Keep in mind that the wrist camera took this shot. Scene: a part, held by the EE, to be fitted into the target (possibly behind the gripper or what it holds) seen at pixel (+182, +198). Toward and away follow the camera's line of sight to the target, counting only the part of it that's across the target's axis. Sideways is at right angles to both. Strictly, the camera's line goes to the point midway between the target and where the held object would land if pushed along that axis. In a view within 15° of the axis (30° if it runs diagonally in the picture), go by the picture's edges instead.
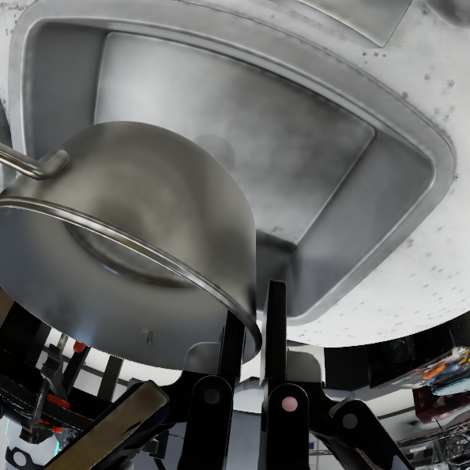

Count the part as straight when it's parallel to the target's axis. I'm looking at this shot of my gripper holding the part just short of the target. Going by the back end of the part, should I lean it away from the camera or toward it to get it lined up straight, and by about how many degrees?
Toward the camera, 4°

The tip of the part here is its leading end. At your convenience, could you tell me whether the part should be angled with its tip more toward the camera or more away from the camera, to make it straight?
Away

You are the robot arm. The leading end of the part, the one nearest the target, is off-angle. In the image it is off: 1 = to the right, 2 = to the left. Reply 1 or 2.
2

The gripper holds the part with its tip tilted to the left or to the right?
The tip is tilted to the left.

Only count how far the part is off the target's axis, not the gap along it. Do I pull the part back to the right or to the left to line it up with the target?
right

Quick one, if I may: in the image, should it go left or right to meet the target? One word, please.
right

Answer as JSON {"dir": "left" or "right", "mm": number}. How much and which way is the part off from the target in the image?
{"dir": "left", "mm": 11.5}

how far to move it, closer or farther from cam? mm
closer, 16.3 mm

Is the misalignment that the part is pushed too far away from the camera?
Yes

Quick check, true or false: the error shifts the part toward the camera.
False
